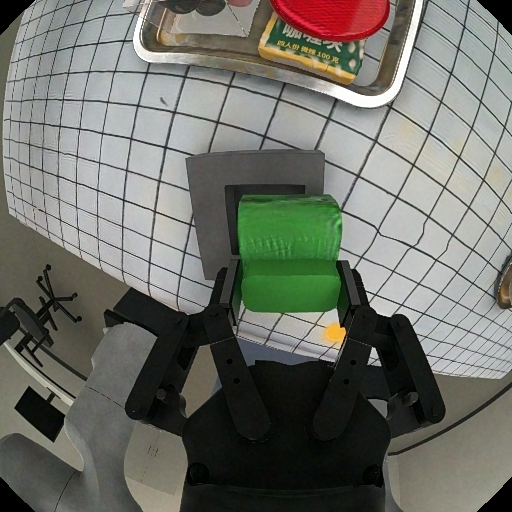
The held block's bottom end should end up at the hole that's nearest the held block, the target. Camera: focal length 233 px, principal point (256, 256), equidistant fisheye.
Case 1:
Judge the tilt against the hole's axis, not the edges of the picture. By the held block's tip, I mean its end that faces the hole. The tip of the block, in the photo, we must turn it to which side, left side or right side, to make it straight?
right
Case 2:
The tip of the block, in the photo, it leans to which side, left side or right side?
left
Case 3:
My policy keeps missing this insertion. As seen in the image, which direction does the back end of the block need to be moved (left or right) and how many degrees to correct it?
Left, 3.8 degrees
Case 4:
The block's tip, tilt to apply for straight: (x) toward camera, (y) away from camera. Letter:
x
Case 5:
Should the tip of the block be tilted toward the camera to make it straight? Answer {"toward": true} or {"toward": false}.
{"toward": true}
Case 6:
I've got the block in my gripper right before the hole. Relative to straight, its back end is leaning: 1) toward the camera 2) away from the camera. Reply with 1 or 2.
1
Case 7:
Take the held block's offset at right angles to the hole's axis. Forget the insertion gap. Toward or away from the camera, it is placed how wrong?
Too much toward the camera
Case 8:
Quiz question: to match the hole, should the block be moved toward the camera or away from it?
Away from it
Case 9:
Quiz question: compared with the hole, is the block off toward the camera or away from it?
Toward it
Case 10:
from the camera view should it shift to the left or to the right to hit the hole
to the left
